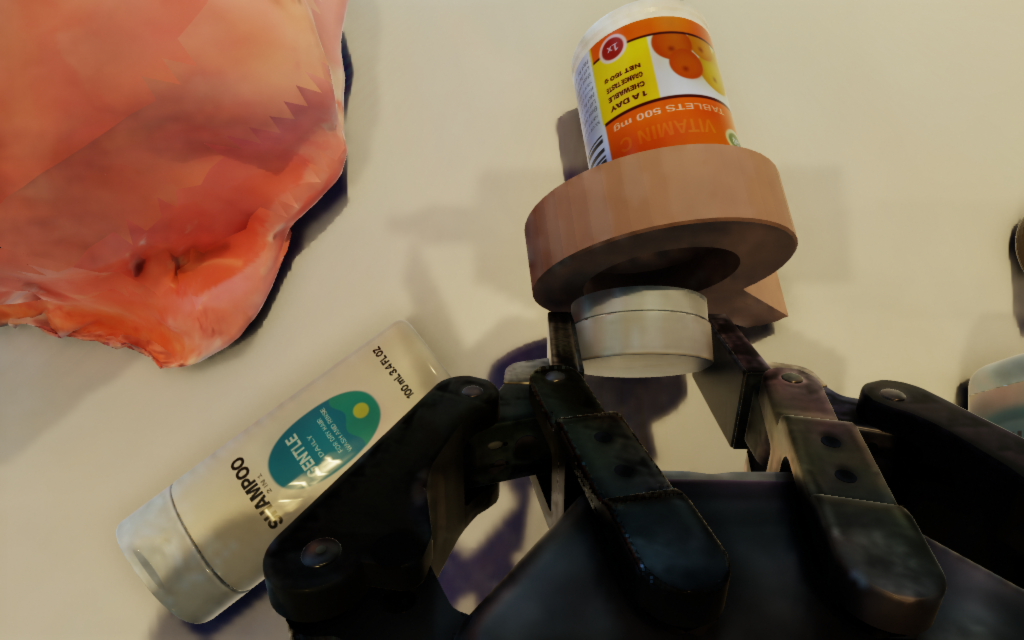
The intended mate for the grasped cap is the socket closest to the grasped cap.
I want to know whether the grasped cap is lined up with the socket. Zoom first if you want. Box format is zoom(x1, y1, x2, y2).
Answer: zoom(440, 70, 780, 410)
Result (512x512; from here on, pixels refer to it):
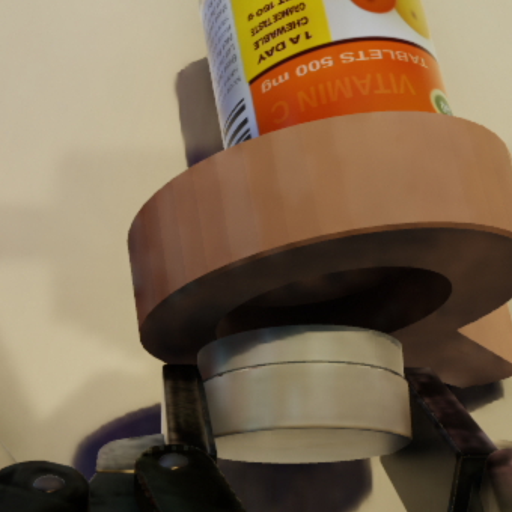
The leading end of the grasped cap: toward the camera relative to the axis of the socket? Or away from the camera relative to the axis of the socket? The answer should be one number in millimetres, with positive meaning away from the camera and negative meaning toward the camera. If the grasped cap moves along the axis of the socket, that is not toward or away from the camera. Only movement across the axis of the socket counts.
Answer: 3.6
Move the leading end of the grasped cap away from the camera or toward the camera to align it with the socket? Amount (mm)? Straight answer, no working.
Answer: 3.6 mm toward
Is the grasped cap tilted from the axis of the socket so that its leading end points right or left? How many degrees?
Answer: 8° right
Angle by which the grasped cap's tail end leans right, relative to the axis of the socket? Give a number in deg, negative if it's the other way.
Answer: -8
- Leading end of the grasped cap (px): (297, 355)
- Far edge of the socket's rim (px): (334, 348)
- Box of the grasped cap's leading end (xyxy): [197, 324, 401, 379]
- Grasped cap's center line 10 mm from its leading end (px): (299, 406)
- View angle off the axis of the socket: 72°
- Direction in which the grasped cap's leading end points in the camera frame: [0.01, -0.97, 0.25]
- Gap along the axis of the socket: 5.3 mm
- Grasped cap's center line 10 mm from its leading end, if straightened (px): (306, 405)
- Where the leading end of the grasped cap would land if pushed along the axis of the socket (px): (292, 329)
